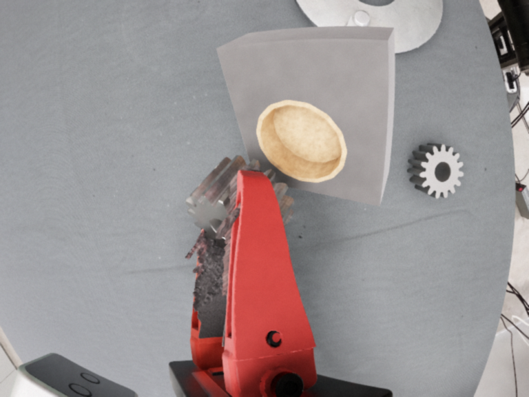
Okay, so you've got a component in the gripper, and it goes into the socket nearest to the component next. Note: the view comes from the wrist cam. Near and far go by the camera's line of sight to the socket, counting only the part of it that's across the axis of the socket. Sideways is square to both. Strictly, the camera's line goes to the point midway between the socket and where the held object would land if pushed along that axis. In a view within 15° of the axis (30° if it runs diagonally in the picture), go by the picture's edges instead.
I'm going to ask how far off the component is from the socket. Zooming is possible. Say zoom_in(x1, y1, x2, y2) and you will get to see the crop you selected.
zoom_in(170, 60, 390, 280)
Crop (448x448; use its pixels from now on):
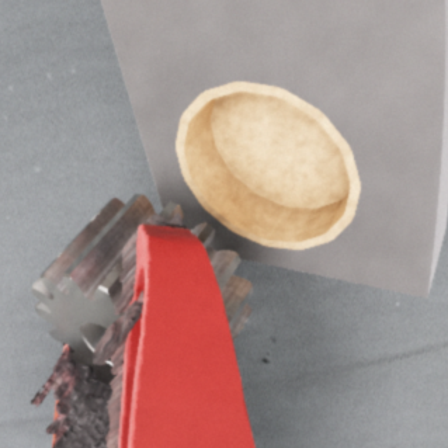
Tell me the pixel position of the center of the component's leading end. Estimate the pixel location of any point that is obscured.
(171, 266)
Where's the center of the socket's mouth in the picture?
(263, 172)
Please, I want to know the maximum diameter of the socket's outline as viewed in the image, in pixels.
178 px
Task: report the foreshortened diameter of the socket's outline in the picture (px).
132 px
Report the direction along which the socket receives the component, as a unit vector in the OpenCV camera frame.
[0.47, -0.67, 0.57]
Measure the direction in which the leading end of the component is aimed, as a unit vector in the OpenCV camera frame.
[0.49, -0.68, 0.54]
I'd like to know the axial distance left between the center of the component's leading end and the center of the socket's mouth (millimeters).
29 mm
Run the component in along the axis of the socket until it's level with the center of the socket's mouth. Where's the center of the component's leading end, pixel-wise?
(226, 194)
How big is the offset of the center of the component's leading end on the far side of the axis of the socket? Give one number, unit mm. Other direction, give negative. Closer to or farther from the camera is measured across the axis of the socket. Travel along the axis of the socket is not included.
14
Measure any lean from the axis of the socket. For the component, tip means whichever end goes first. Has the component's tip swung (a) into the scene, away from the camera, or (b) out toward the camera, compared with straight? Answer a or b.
b
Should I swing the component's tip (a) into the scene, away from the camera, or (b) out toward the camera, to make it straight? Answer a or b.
a
